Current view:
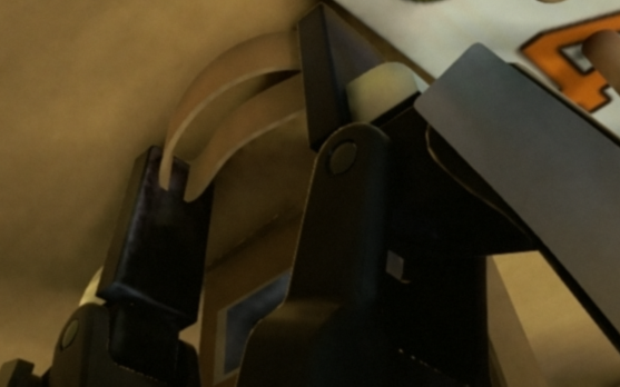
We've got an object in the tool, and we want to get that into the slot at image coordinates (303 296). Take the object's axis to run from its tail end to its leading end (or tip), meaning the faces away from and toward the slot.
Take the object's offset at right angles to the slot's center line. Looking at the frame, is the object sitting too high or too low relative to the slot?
Too high

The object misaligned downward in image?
No
